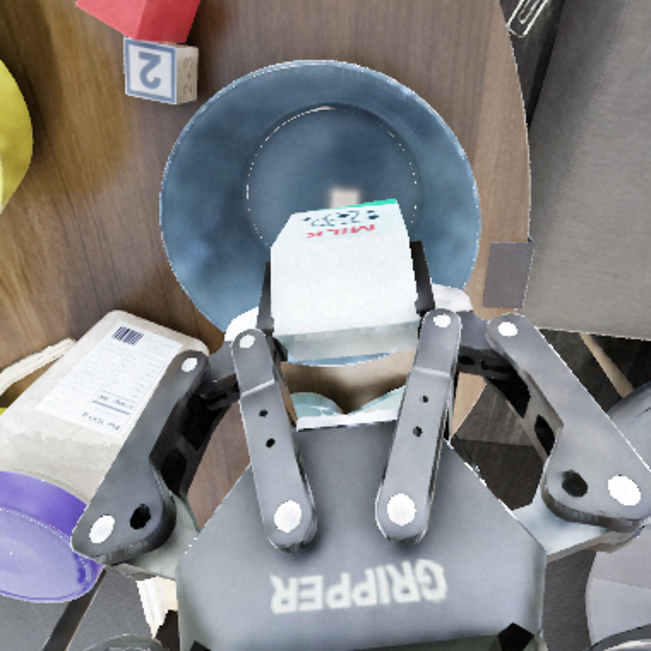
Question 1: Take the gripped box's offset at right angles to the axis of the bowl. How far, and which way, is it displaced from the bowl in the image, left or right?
20 mm right
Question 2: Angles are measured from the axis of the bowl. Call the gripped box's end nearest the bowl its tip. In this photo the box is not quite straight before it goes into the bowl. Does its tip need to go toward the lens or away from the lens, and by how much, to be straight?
Toward the lens, 6°
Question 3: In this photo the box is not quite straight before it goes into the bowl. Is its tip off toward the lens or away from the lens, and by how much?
Away from the lens, 6°
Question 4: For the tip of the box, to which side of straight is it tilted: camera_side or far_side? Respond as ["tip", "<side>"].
["tip", "far_side"]
